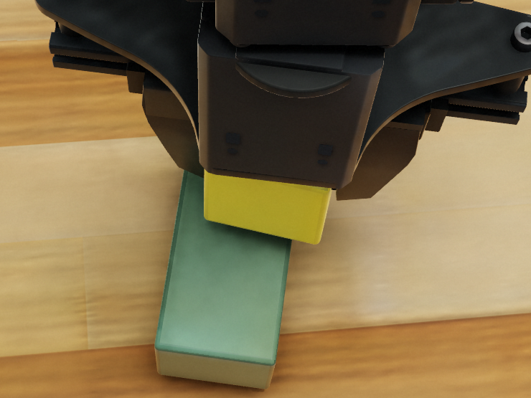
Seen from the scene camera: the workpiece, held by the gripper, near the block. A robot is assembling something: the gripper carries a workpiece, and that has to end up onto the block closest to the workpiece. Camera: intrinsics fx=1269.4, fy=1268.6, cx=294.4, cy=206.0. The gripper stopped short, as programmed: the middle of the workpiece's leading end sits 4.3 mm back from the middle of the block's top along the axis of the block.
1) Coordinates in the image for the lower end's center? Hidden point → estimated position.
[273, 182]
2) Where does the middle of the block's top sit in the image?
[232, 238]
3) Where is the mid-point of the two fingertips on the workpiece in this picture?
[279, 143]
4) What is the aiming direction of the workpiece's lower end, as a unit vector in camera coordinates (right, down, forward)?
[-0.07, 0.47, 0.88]
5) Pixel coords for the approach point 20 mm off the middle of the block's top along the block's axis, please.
[234, 210]
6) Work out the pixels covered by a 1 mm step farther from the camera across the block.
3.8
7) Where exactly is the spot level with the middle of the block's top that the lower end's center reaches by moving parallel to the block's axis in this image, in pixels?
[273, 189]
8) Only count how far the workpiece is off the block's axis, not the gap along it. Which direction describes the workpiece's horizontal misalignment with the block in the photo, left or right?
Right
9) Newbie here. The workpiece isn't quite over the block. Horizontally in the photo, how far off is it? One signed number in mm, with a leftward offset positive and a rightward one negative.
-8.8 mm
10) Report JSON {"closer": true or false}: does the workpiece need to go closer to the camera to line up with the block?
{"closer": true}
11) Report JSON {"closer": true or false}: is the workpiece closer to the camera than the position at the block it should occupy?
{"closer": false}
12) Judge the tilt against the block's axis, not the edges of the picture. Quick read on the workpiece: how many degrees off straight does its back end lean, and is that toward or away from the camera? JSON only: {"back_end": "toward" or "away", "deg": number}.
{"back_end": "away", "deg": 7.9}
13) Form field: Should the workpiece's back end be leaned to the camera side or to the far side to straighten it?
The back end should be leaned 7.9° to the camera side.
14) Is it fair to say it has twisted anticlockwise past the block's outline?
No
